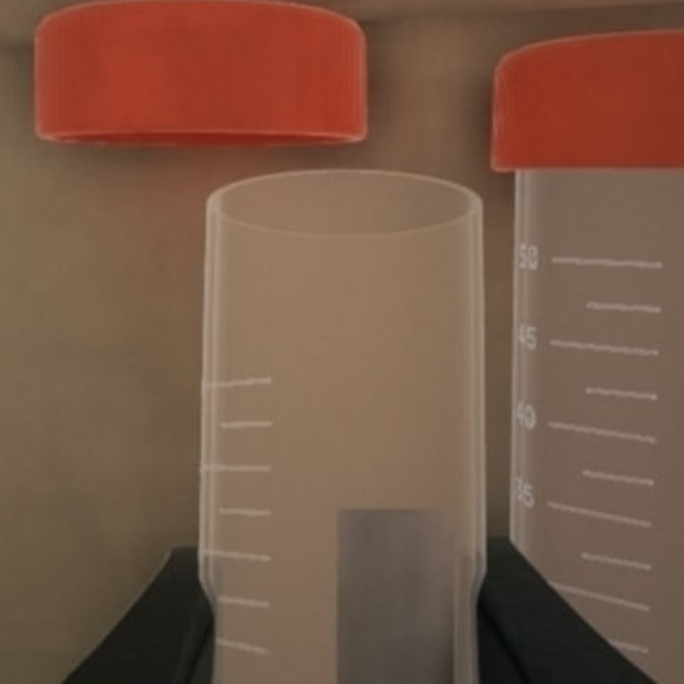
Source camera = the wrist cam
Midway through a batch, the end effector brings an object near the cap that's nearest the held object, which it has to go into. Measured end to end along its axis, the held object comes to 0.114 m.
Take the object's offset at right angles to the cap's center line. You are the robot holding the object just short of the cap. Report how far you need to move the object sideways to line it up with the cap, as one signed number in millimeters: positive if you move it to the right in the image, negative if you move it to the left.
-15.2 mm
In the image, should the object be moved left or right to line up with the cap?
Left
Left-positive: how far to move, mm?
15.2 mm
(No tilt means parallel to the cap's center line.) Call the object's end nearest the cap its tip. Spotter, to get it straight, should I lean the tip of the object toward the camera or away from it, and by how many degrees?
Toward the camera, 15°
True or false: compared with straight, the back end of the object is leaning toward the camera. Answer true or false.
true
